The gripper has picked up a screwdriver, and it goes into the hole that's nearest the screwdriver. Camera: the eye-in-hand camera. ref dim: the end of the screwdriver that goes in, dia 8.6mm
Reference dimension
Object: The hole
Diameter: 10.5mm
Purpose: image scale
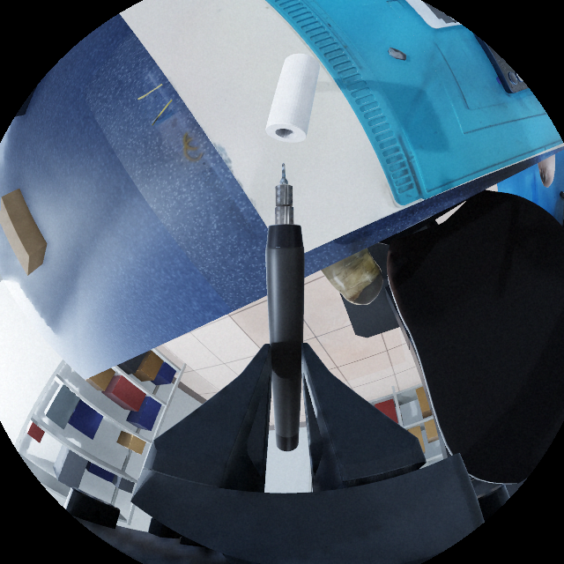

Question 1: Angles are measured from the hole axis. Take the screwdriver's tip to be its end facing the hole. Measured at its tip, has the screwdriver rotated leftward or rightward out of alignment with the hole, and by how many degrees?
Leftward, 11.4°
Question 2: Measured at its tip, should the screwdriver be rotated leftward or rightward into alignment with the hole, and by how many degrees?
Rightward, 11.4°
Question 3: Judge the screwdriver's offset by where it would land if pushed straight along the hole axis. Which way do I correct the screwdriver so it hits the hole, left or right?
left
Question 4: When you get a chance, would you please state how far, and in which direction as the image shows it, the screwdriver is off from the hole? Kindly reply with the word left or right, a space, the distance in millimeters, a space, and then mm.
right 1.7 mm
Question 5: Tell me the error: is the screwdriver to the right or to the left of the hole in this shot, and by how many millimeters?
To the right, 1.7 millimeters
